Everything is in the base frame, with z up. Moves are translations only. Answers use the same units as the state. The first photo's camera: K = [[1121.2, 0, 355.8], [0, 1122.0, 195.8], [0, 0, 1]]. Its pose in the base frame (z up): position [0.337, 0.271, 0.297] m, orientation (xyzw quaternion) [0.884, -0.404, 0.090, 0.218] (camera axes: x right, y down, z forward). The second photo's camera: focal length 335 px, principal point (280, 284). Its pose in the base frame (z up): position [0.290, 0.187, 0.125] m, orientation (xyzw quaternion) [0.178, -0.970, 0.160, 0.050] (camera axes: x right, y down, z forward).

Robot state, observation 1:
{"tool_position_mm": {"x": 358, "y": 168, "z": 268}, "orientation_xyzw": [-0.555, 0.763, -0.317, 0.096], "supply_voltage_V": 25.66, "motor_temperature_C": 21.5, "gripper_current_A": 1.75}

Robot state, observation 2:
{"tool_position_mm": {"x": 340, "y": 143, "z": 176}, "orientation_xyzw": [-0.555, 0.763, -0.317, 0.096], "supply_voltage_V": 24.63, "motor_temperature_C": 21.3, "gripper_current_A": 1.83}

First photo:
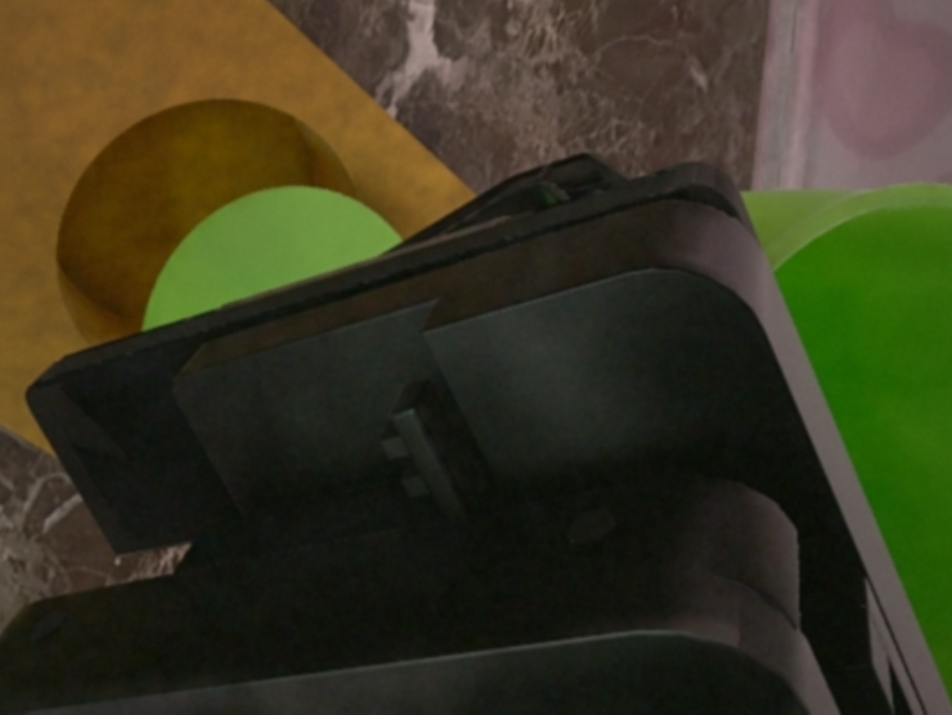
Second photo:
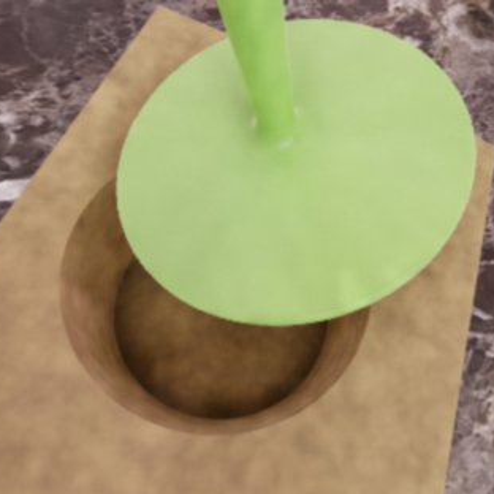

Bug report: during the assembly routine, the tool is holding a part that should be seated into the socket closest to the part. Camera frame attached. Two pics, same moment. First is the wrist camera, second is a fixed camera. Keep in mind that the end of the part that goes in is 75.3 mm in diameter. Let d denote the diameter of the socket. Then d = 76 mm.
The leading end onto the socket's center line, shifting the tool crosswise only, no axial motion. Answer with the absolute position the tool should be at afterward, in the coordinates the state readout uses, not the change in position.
{"x": 344, "y": 166, "z": 176}
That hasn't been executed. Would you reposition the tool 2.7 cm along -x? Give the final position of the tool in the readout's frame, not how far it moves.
{"x": 313, "y": 143, "z": 176}
